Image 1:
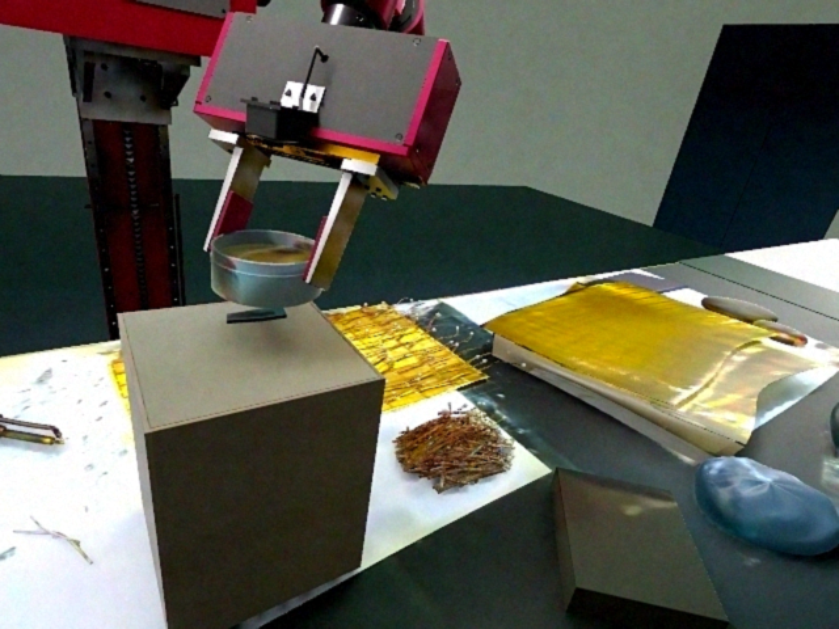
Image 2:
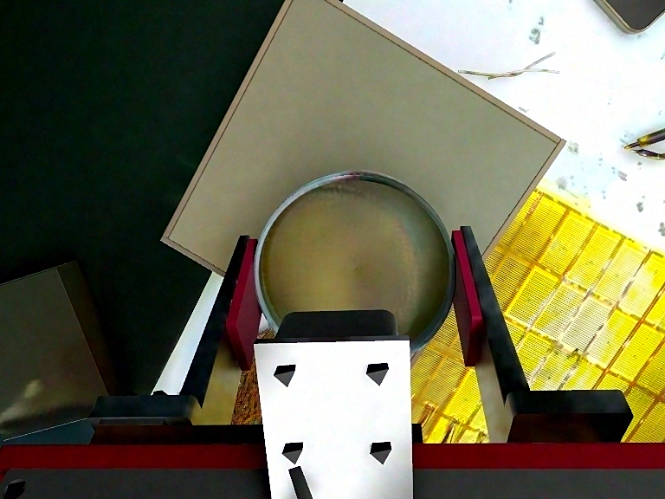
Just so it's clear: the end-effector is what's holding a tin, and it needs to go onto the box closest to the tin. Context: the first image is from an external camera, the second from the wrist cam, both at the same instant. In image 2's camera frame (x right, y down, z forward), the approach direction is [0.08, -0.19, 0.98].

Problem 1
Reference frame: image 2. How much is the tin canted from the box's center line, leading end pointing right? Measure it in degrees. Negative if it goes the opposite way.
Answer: 0

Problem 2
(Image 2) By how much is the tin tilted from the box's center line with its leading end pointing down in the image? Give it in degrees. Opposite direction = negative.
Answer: -1

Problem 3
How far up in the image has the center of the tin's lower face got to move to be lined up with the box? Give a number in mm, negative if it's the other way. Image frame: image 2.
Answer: 23

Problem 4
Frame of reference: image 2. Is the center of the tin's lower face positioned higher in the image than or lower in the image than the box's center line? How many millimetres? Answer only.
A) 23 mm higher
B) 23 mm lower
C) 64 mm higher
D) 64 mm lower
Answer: B
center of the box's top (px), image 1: (246, 344)
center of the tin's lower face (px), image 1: (268, 287)
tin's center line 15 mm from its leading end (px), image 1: (269, 266)
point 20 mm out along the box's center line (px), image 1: (246, 316)
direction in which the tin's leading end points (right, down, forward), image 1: [-0.15, 0.90, 0.40]
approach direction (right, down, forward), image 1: [-0.14, 0.90, 0.42]
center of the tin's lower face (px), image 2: (356, 258)
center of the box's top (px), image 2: (353, 193)
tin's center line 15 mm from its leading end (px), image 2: (354, 267)
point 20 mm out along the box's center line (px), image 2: (351, 197)
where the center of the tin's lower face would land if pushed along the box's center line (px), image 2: (358, 243)
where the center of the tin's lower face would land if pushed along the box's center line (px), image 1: (267, 330)
